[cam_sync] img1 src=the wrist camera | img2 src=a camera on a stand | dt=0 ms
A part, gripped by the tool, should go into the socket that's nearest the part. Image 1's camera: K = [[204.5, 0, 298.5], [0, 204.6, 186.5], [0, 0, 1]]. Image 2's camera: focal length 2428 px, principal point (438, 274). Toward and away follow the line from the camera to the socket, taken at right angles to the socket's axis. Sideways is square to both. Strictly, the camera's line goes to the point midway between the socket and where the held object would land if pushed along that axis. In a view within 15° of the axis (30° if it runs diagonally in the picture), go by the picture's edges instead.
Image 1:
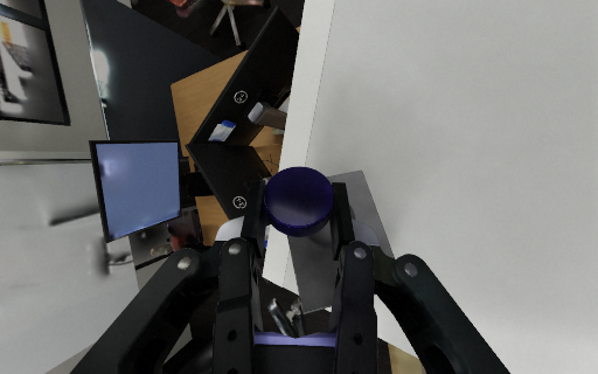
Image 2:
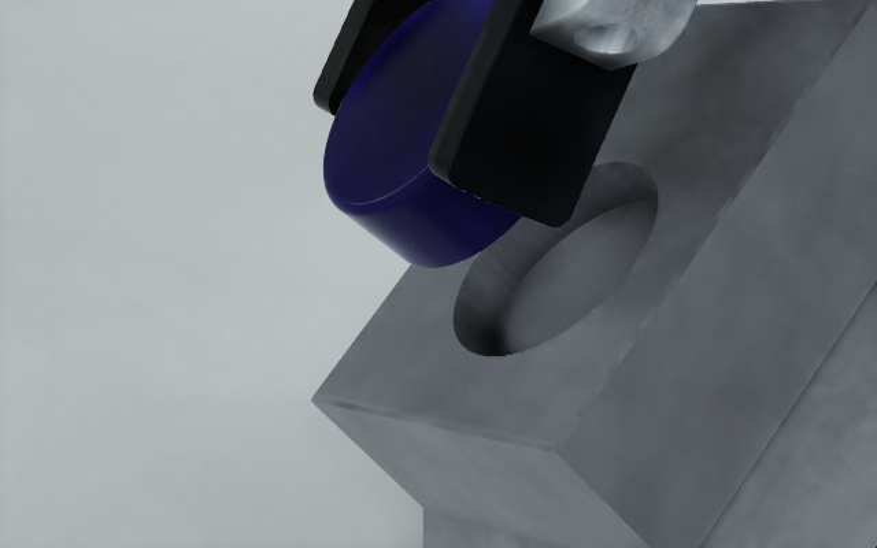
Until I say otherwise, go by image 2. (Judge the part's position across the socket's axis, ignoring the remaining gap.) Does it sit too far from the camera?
No.
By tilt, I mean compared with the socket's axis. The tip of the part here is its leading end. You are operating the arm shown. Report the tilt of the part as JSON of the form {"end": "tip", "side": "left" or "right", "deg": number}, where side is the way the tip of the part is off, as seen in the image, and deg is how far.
{"end": "tip", "side": "right", "deg": 9}
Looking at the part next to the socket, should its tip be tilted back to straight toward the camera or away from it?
Its tip should be tilted back toward the camera.
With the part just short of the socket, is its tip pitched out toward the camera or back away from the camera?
Back away from the camera
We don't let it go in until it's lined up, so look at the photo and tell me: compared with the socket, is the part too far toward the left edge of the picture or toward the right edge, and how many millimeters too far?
Toward the right edge, 3 mm
